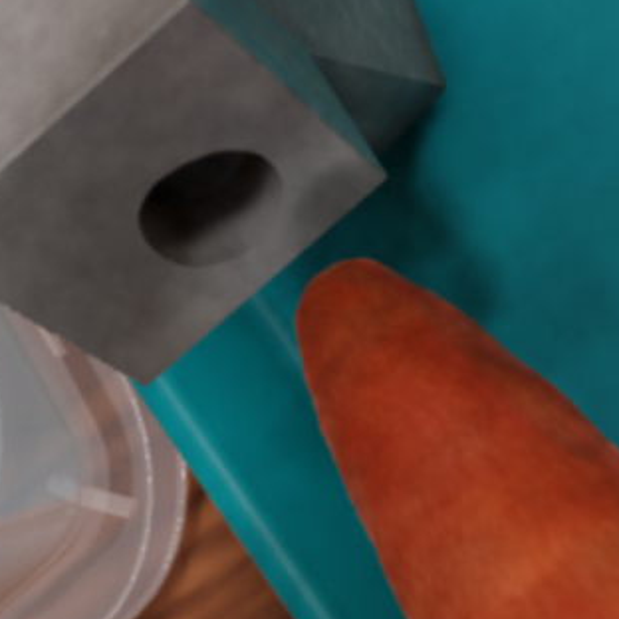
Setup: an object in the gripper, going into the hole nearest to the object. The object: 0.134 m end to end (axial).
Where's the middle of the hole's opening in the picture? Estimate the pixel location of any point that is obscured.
(213, 208)
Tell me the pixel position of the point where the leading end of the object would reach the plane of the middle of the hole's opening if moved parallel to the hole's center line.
(264, 157)
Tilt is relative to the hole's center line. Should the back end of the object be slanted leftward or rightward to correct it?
It should be slanted leftward.
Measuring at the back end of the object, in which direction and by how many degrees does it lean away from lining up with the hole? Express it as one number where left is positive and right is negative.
-2.1°
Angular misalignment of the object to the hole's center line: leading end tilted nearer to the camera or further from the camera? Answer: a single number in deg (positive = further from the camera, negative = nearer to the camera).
3.8
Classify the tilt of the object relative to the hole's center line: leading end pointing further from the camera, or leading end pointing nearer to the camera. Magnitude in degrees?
Further, 3.8°
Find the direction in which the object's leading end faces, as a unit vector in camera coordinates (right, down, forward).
[-0.48, -0.59, 0.66]
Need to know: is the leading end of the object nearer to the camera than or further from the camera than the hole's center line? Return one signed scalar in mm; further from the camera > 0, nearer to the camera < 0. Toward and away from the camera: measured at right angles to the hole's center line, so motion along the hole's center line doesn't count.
-2.8
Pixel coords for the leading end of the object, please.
(333, 282)
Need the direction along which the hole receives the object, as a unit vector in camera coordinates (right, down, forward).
[-0.46, -0.65, 0.61]
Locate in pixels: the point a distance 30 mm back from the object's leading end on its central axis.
(482, 513)
